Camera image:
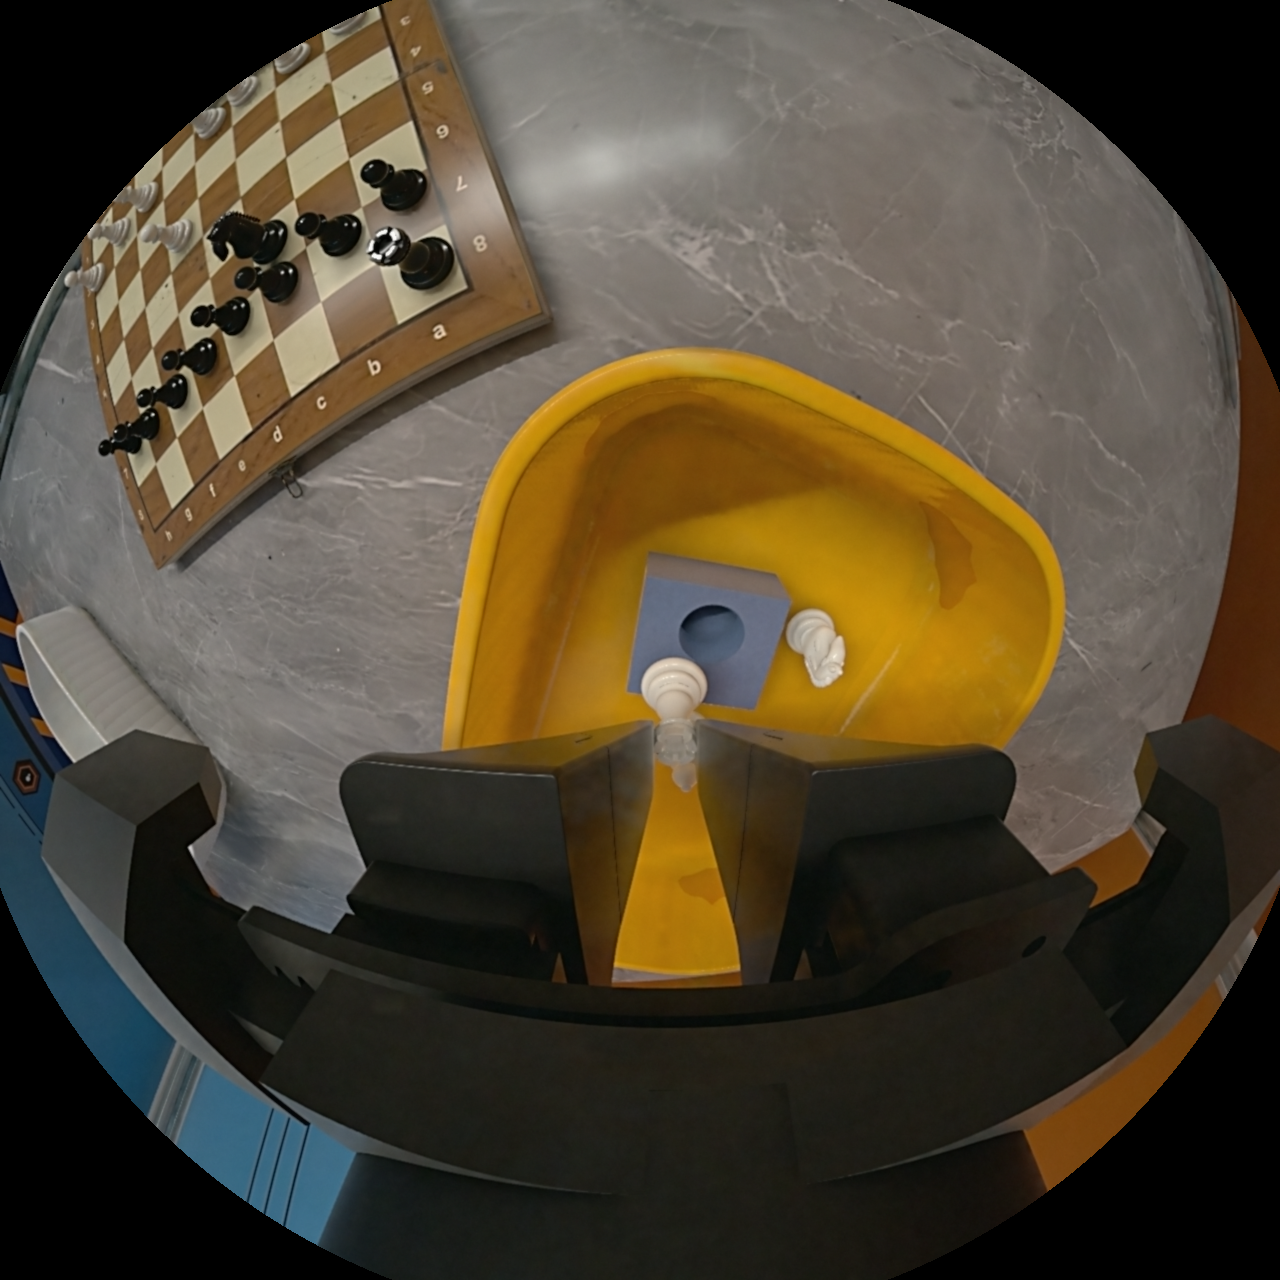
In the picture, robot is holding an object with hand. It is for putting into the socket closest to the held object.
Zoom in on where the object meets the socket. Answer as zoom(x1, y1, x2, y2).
zoom(570, 540, 810, 780)
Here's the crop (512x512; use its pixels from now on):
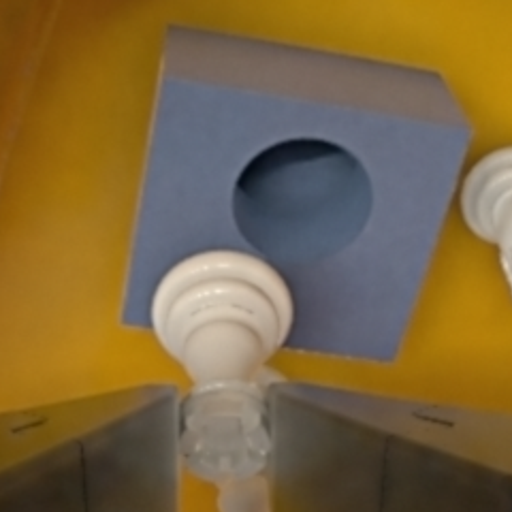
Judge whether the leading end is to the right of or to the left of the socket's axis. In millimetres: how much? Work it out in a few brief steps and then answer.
Leading end at (222, 306), socket at (302, 202)
Gap along the axis ≈ 18.8 mm
Pushed straight in, it lands at (219, 235)
Its miss has a component of 85.9 px to the left
Scale that way ≈ 6.71 px/mm
Offset = 85.9 / 6.71 = 12.8 mm
Final answer: Left, 12.8 mm
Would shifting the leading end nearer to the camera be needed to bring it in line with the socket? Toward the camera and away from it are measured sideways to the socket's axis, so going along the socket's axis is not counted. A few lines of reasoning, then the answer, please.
Leading end at (222, 306), socket at (302, 202)
Gap along the axis ≈ 18.8 mm
Pushed straight in, it lands at (219, 235)
Its miss has a component of 23.8 px further from the camera
Scale that way ≈ 5.83 px/mm
Offset = 23.8 / 5.83 = 4.1 mm
Final answer: Yes
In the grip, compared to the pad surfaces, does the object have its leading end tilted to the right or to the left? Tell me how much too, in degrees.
0 degrees
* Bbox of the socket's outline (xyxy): [231, 137, 372, 262]
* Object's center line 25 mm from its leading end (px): (224, 430)
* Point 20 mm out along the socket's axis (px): (316, 275)
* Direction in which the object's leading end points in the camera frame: [0.05, -0.49, 0.87]
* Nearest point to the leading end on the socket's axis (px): (315, 270)
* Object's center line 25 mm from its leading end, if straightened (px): (225, 429)
